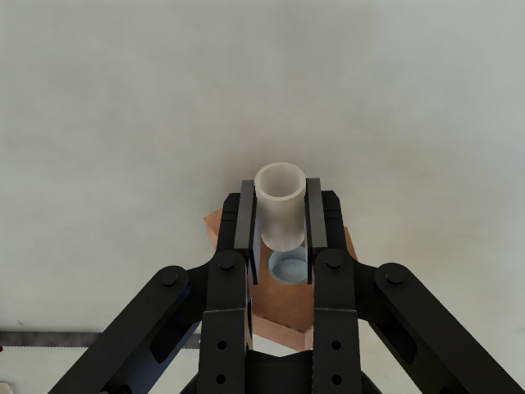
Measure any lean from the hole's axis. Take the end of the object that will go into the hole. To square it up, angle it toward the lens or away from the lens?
Toward the lens
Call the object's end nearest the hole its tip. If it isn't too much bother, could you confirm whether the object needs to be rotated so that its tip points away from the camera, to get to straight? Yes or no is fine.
No
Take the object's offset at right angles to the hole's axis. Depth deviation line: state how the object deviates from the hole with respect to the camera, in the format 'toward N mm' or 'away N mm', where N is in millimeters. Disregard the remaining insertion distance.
away 5.2 mm
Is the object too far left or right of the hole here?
left
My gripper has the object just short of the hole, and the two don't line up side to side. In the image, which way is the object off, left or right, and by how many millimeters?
Left, 3.1 mm
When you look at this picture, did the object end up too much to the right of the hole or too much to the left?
left
